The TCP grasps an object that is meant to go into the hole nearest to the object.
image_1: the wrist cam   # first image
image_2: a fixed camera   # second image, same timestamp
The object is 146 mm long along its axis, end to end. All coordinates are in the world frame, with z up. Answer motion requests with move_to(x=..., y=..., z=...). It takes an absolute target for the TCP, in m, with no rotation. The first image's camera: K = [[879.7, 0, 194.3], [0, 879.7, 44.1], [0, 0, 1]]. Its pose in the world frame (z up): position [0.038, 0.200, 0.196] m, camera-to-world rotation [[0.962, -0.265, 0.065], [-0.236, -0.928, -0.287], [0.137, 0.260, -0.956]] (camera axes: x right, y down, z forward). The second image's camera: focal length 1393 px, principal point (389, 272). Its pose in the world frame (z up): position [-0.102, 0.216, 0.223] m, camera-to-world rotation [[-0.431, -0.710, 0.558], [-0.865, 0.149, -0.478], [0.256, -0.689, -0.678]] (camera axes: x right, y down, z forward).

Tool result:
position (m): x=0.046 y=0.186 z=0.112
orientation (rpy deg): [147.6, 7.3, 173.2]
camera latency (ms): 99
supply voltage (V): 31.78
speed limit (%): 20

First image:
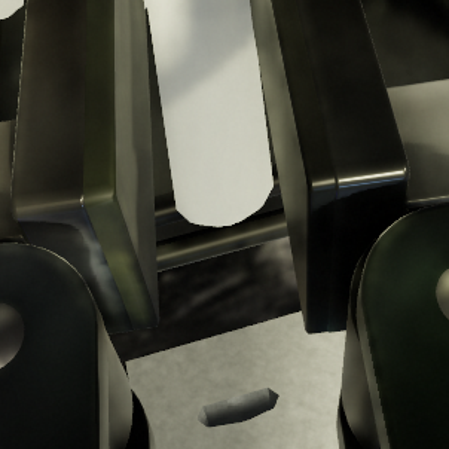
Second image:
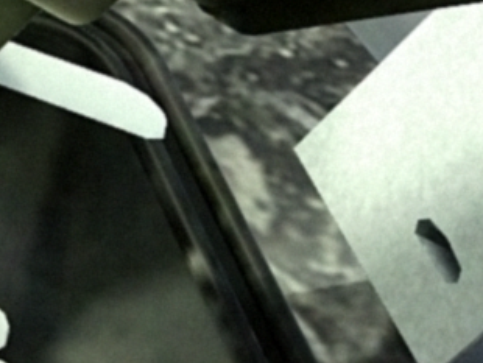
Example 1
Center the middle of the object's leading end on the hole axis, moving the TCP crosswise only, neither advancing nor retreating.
move_to(x=0.041, y=0.184, z=0.115)

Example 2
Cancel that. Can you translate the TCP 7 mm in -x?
move_to(x=0.039, y=0.186, z=0.112)
